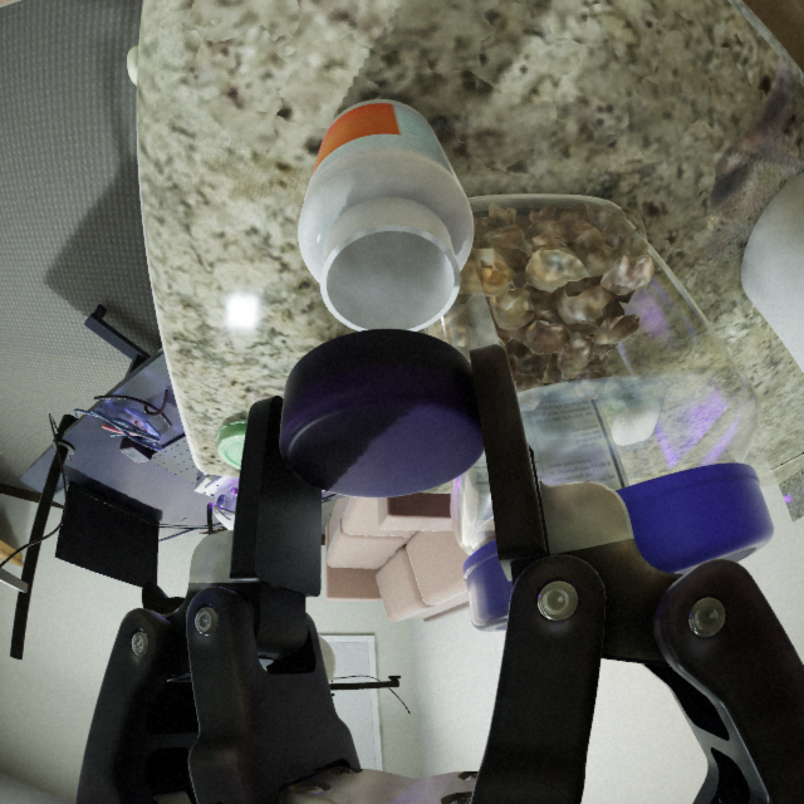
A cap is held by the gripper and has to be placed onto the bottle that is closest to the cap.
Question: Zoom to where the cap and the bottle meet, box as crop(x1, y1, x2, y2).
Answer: crop(100, 90, 540, 530)
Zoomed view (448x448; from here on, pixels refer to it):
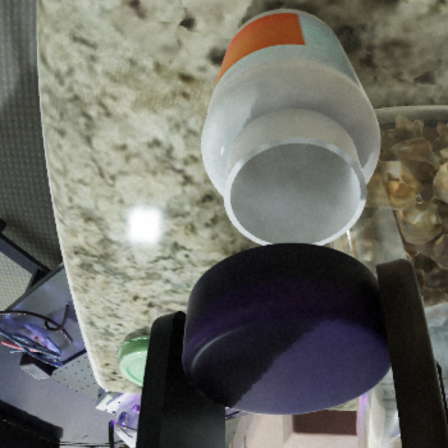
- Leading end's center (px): (285, 312)
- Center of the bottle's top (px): (295, 199)
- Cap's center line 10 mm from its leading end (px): (288, 353)
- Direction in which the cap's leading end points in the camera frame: [-0.09, -0.81, 0.59]
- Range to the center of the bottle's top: 10.0 cm
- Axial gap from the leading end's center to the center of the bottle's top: 27.8 mm
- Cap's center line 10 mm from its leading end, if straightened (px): (287, 353)
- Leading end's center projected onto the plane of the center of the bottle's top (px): (282, 223)
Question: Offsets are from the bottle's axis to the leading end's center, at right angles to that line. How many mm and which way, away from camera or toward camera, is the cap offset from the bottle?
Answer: 7.2 mm away from the camera.
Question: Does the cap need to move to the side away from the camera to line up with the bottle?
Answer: No
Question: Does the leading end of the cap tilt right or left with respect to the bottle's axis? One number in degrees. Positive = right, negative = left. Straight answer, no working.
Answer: -1
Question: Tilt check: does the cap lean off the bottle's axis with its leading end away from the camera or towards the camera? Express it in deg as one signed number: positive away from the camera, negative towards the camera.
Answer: 0
